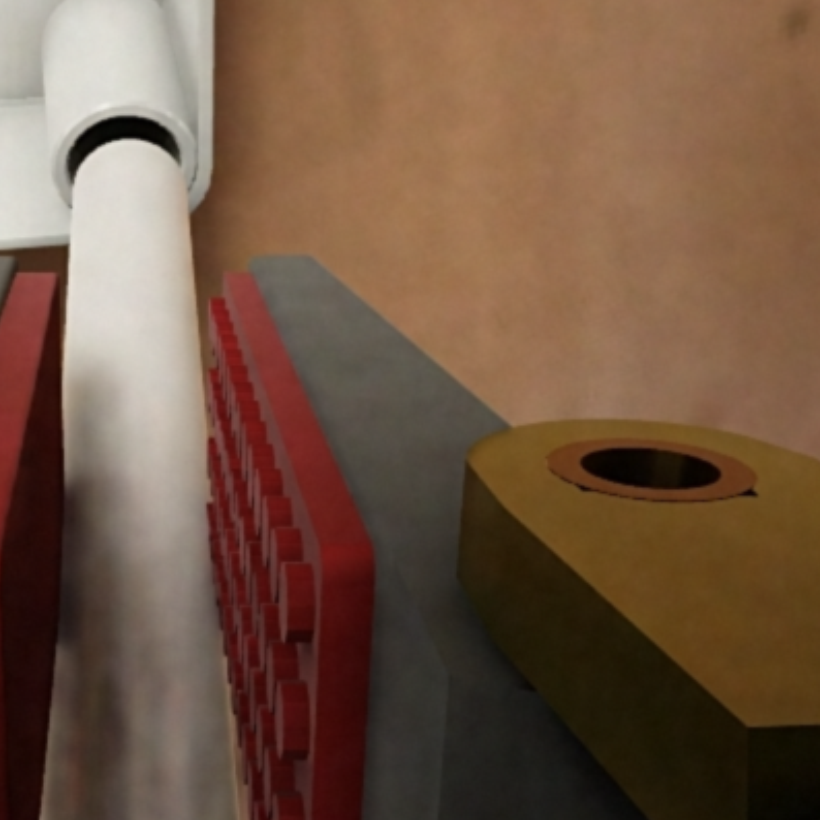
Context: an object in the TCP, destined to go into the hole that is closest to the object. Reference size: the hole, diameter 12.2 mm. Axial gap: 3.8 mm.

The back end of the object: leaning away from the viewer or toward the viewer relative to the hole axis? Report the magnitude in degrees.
11° toward
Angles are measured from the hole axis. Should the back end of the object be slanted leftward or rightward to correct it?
It should be slanted rightward.
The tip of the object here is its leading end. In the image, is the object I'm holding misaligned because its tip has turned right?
Yes
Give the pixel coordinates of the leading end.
[129, 192]
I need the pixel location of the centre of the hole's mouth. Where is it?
[125, 167]
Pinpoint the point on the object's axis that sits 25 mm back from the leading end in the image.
[131, 308]
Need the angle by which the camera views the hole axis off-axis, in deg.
35
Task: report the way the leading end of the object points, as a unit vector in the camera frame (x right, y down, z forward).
[-0.02, -0.63, 0.78]
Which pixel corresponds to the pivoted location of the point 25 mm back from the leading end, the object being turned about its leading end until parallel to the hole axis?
[151, 347]
